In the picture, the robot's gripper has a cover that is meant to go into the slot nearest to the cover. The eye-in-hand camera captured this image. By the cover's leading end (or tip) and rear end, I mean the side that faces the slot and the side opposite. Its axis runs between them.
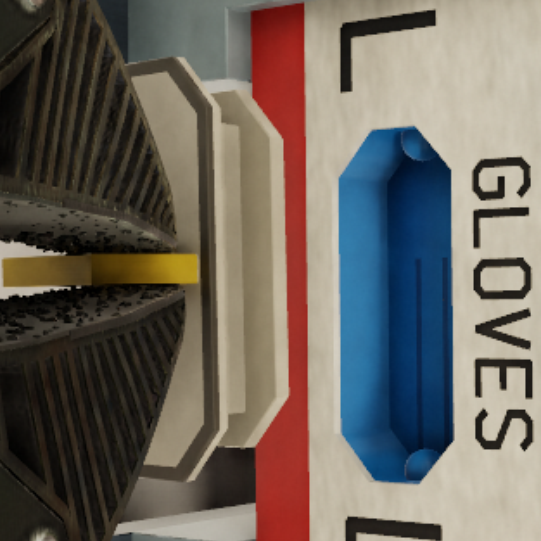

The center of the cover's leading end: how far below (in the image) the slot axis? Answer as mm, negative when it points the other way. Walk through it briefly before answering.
Leading end at [229, 269], slot at [391, 304]
Gap along the axis ≈ 35.9 mm
Pushed straight in, it lands at [400, 271]
Its miss has a component of 33.0 px up in the image
Scale that way ≈ 6.16 px/mm
Offset = 33.0 / 6.16 = 5.4 mm
Answer: -5.4
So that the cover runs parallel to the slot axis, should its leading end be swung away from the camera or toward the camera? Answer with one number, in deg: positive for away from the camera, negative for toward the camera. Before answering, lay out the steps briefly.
Leading end at [229, 269]
20 mm back along its center line: [106, 270]
If it were straight, that would be at [111, 268]
The difference has a component of 5.6 px away from the camera
At about 4.9 px/mm, that's 5.6 / 4.9 = 1.1 mm
Its rear end leans asin(1.1 / 20) = 3° that way, so its leading end points toward the camera
Answer: 3
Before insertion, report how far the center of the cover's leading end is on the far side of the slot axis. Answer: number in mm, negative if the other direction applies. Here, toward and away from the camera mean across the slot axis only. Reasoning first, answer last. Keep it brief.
Leading end at [229, 269], slot at [391, 304]
Gap along the axis ≈ 35.9 mm
Pushed straight in, it lands at [400, 271]
Its miss has a component of 8.8 px toward the camera
Scale that way ≈ 4.61 px/mm
Offset = 8.8 / 4.61 = 1.9 mm
Answer: -1.9
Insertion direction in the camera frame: [0.55, 0.00, 0.83]
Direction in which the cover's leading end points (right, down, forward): [0.60, -0.02, 0.80]
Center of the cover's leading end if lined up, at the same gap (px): [220, 306]
